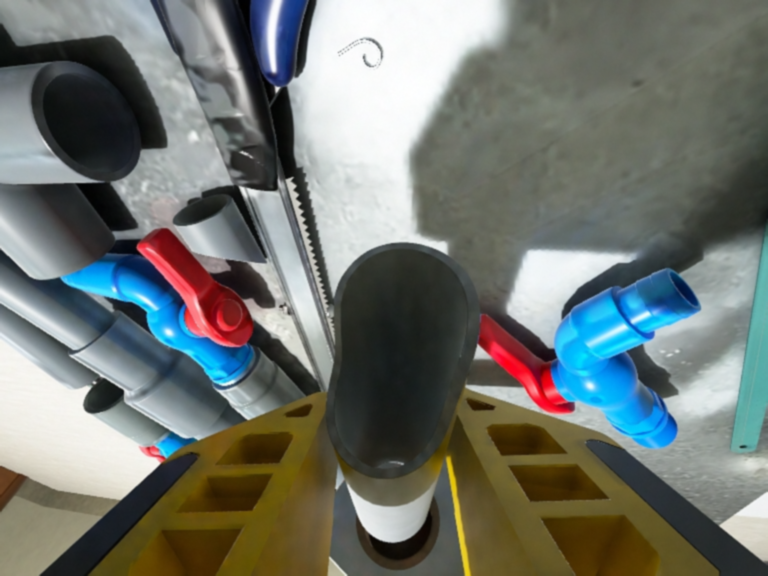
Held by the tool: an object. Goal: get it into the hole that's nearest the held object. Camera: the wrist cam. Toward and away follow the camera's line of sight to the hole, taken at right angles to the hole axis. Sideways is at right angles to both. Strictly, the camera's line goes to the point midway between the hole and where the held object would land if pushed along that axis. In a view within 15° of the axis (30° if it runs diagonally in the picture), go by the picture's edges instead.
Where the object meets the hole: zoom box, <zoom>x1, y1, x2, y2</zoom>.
<zoom>180, 276, 480, 576</zoom>
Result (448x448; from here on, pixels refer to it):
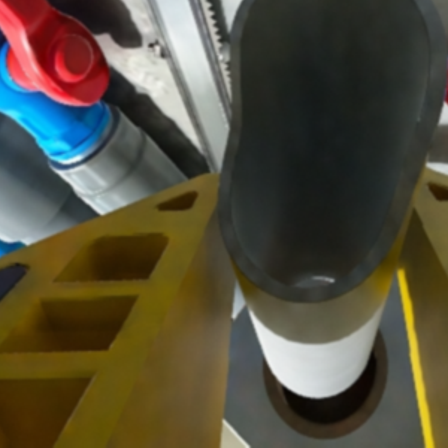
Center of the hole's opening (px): (324, 360)
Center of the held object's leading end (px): (316, 330)
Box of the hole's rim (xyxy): [274, 305, 376, 423]
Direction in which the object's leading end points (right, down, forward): [0.02, 0.69, 0.73]
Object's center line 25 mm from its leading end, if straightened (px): (302, 291)
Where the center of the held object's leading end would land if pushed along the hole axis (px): (326, 356)
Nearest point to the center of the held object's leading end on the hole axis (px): (314, 334)
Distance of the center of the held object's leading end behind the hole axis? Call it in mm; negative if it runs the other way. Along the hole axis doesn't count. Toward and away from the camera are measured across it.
1
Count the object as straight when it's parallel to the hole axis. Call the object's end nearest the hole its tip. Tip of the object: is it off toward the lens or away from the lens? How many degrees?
Away from the lens, 6.5°
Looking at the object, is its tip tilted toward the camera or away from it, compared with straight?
away
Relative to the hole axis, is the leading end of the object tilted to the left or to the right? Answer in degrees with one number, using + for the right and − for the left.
-4.6
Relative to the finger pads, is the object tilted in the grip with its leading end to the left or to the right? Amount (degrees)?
0.8° left
